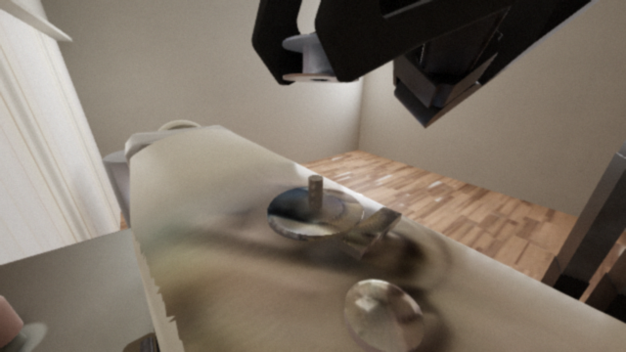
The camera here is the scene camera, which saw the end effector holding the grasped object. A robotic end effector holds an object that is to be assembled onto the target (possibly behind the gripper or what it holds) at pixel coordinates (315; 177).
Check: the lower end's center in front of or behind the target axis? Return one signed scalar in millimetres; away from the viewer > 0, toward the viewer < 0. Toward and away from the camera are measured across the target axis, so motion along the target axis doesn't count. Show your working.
Lower end at (320,80), target at (315,177)
Gap along the axis ≈ 33.2 mm
Pushed straight on, it lands at (318,187)
Its miss has a component of 9.4 px toward the viewer
Scale that way ≈ 1.19 px/mm
Offset = 9.4 / 1.19 = 7.9 mm
Answer: -7.9
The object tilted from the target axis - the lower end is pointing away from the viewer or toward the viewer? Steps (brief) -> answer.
Lower end at (320,80)
10 mm back along its center line: (322,38)
If it were straight, that would be at (321,38)
The difference has a component of 0.5 px away from the viewer
At about 0.68 px/mm, that's 0.5 / 0.68 = 0.7 mm
Its tail end leans asin(0.7 / 10) = 4° that way, so its lower end points toward the viewer
Answer: toward
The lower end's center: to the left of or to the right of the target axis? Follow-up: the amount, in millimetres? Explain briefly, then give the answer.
Lower end at (320,80), target at (315,177)
Gap along the axis ≈ 33.2 mm
Pushed straight on, it lands at (318,187)
Its miss has a component of 3.0 px to the right
Scale that way ≈ 2.83 px/mm
Offset = 3.0 / 2.83 = 1.1 mm
Answer: right, 1.1 mm
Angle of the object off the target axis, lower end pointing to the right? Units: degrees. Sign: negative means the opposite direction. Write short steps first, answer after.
Lower end at (320,80)
10 mm back along its center line: (322,38)
If it were straight, that would be at (321,38)
The difference has a component of 0.5 px to the right
At about 3.82 px/mm, that's 0.5 / 3.82 = 0.1 mm
Its tail end leans asin(0.1 / 10) = 1° that way, so its lower end points to the left
Answer: -1
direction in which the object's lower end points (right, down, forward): [-0.02, 0.94, 0.33]
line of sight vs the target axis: 66°
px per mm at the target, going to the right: 2.7
